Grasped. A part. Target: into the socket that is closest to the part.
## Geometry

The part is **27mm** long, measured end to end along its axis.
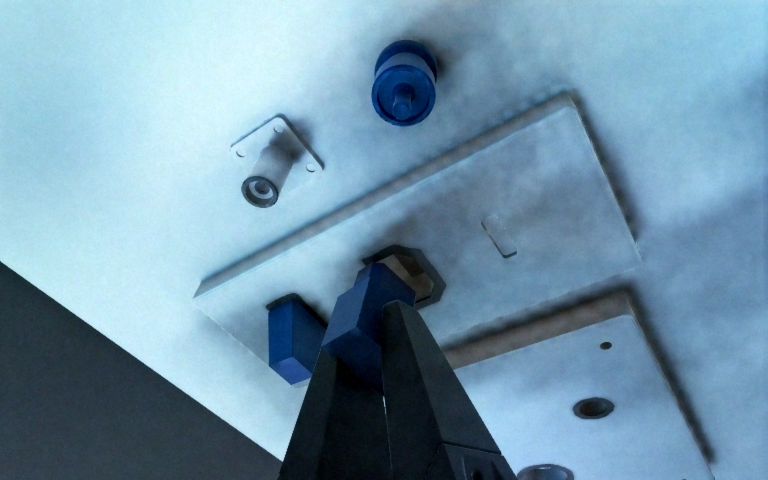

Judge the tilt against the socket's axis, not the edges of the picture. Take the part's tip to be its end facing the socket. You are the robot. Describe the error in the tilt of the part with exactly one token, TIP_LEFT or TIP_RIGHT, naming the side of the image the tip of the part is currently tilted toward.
TIP_RIGHT
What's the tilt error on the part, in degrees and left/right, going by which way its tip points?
5° right
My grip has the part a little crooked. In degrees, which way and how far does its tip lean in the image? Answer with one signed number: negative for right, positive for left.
-5°
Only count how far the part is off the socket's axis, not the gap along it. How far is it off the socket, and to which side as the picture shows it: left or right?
5 mm to the left
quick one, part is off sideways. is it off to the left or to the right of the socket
to the left
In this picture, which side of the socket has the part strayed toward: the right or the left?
It has strayed toward the left.
